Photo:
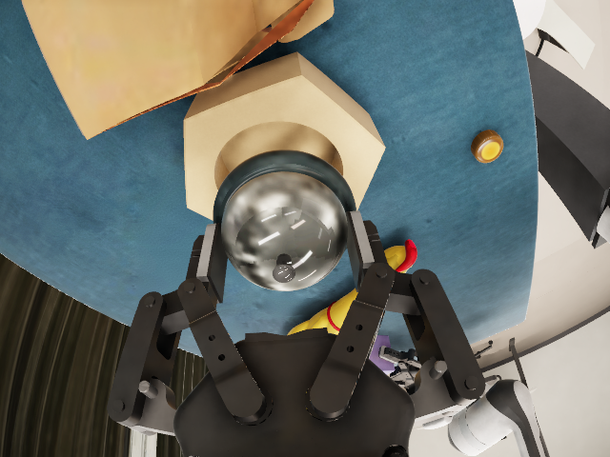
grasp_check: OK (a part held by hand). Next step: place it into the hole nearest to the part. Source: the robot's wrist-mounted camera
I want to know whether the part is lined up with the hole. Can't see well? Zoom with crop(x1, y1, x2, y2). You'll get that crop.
crop(110, 70, 470, 430)
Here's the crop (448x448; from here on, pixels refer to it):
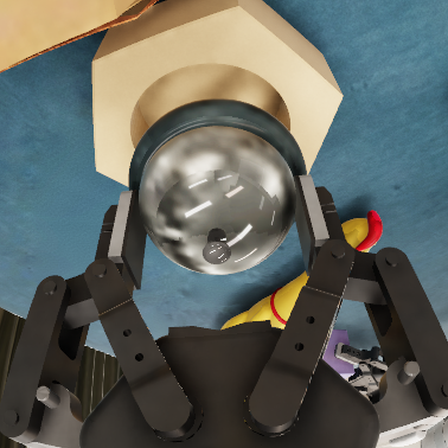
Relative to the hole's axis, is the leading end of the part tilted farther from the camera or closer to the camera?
Farther
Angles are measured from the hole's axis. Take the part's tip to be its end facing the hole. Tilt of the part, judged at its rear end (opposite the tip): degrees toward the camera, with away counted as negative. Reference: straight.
19°
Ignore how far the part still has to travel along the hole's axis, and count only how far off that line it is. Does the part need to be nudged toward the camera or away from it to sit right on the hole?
Toward it
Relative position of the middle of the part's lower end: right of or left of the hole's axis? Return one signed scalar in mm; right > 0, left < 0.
3
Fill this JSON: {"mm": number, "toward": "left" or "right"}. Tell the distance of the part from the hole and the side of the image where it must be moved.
{"mm": 3, "toward": "left"}
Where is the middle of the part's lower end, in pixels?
[217, 185]
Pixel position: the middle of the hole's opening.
[210, 134]
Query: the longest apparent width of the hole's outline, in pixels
161 px
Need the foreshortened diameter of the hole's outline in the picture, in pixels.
125 px
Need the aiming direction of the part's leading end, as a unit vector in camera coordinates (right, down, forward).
[-0.05, -0.48, 0.88]
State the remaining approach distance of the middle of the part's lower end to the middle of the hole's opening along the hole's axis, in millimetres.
34 mm
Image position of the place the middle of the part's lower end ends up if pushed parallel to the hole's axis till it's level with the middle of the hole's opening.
[216, 137]
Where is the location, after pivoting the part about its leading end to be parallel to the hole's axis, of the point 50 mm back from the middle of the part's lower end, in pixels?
[222, 281]
